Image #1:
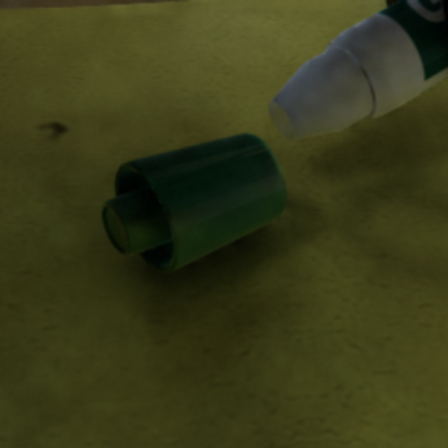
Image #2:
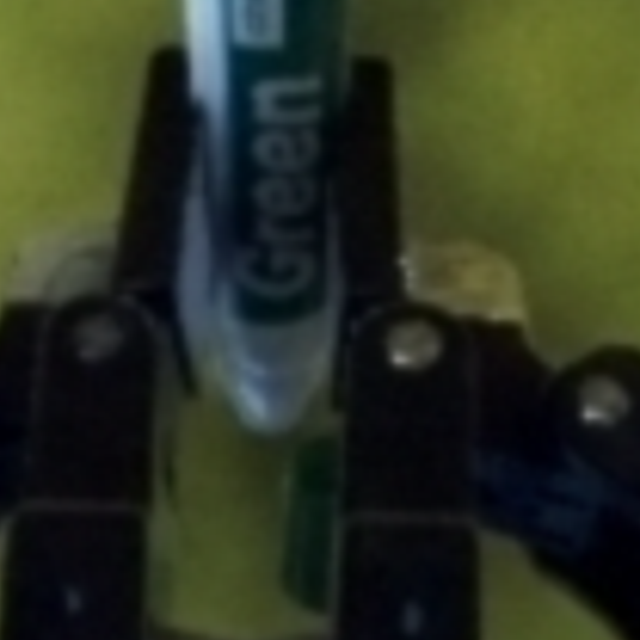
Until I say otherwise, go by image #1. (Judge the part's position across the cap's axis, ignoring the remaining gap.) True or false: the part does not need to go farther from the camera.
True
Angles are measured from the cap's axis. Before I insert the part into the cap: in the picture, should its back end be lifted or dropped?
Dropped
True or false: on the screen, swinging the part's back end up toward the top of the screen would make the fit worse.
True
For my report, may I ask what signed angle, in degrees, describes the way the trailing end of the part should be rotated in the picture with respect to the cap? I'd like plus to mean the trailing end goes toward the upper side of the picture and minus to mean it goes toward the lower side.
-10°
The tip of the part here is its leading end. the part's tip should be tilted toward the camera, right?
yes
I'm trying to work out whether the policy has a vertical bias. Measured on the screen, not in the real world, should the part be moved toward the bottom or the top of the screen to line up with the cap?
Bottom
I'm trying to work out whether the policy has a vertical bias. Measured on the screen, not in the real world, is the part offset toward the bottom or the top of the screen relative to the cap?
Top
